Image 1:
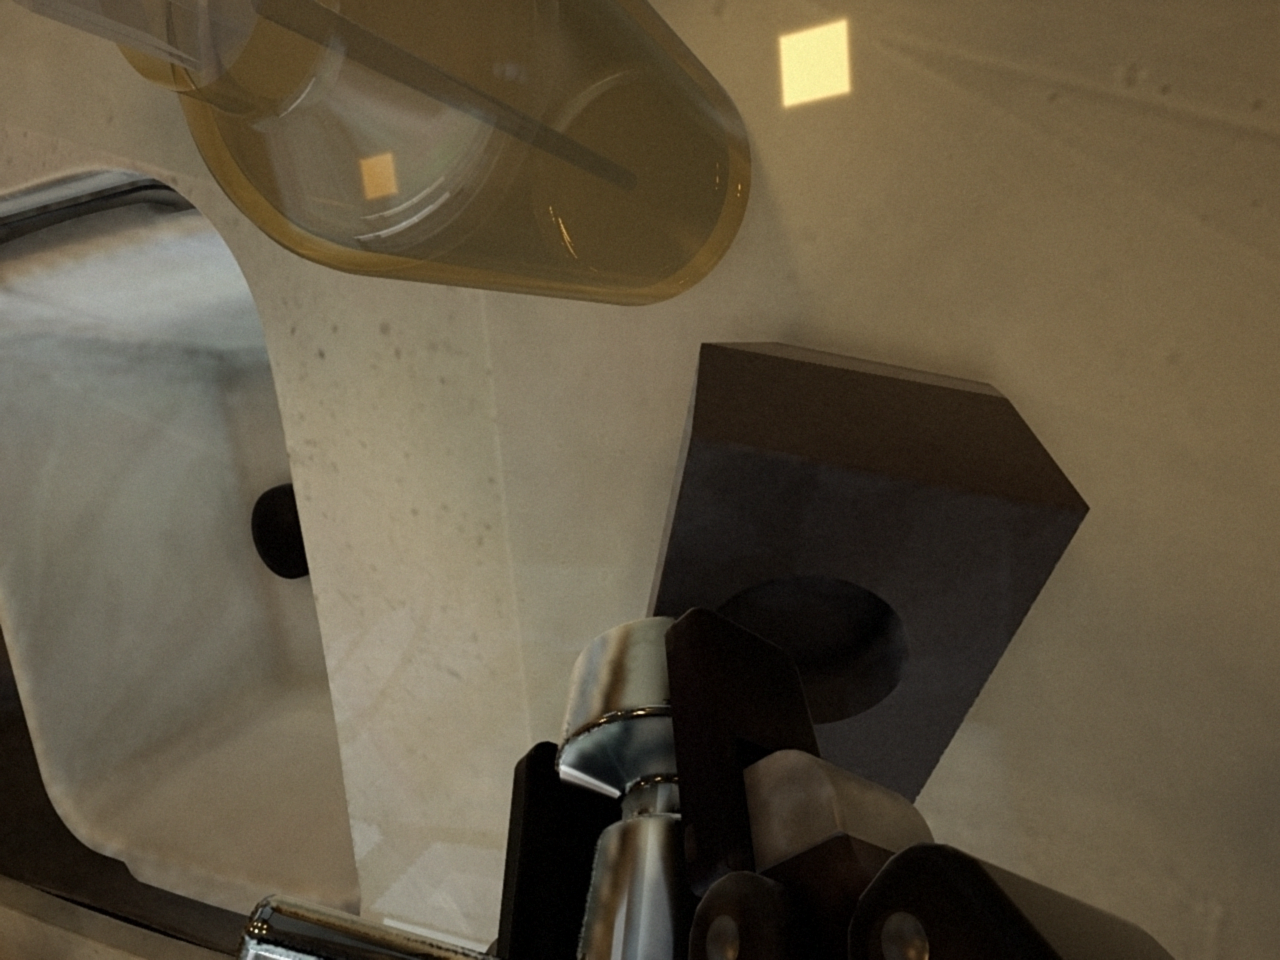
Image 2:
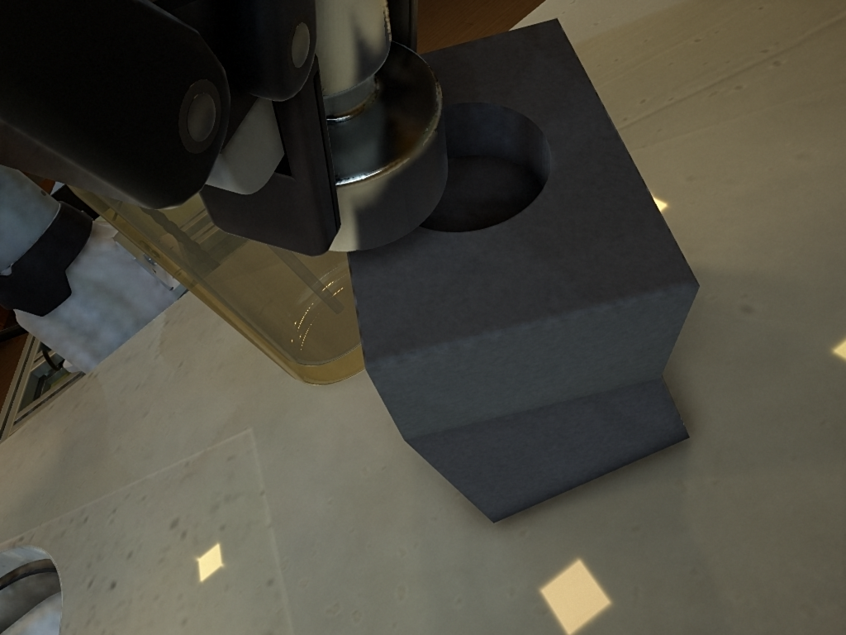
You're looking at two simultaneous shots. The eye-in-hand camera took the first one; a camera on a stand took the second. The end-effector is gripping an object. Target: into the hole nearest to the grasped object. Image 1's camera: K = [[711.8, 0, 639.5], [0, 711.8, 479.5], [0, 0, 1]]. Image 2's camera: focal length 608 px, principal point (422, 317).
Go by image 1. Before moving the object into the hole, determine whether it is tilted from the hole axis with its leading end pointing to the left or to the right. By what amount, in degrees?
left, 2.3°

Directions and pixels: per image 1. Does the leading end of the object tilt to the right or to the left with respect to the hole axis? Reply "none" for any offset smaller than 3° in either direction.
none

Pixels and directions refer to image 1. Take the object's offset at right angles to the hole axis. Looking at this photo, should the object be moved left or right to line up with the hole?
It should be moved right.

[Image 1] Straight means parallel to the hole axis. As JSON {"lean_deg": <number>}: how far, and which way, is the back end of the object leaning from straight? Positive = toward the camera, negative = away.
{"lean_deg": -3.6}

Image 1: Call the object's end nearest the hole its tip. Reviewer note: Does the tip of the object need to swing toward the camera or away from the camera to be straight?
The tip needs to swing 3.6° away from the camera.
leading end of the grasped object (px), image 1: (674, 685)
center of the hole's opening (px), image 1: (802, 655)
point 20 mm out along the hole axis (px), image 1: (812, 750)
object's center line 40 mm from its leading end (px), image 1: (665, 940)
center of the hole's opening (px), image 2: (462, 162)
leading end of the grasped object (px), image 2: (357, 178)
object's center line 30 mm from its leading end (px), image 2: (320, 47)
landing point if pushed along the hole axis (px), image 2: (366, 205)
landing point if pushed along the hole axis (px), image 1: (677, 652)

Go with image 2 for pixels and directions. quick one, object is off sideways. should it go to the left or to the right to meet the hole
to the right

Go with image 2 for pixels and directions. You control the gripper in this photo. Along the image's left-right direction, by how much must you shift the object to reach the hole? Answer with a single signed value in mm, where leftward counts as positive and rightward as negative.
-21.7 mm
